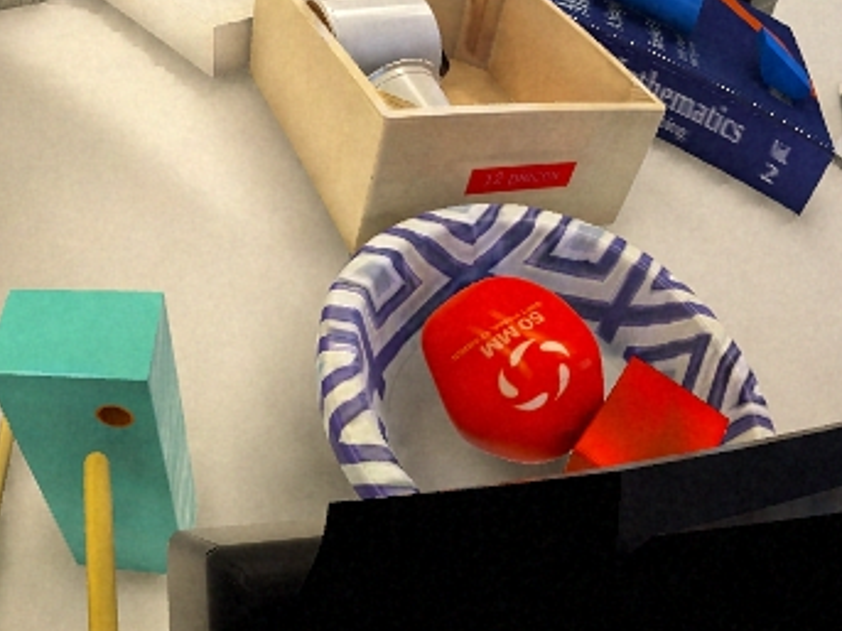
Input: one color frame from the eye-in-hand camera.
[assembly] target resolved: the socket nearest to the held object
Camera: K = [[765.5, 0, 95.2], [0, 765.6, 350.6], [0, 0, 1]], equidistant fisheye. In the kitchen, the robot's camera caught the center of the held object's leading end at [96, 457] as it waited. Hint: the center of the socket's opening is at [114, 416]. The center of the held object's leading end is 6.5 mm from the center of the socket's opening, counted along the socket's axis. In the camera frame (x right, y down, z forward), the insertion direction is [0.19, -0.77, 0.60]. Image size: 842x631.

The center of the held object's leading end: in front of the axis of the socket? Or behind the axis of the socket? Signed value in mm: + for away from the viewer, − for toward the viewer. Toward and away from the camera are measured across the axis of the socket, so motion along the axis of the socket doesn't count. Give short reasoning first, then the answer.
Leading end at [96, 457], socket at [114, 416]
Gap along the axis ≈ 6.5 mm
Pushed straight in, it lands at [103, 427]
Its miss has a component of 13.4 px away from the viewer
Scale that way ≈ 2.89 px/mm
Offset = 13.4 / 2.89 = 4.6 mm
Answer: 4.6
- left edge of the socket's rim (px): [98, 412]
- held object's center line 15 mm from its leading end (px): [99, 531]
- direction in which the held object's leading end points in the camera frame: [-0.03, -0.78, 0.62]
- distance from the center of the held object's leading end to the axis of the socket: 4.9 mm
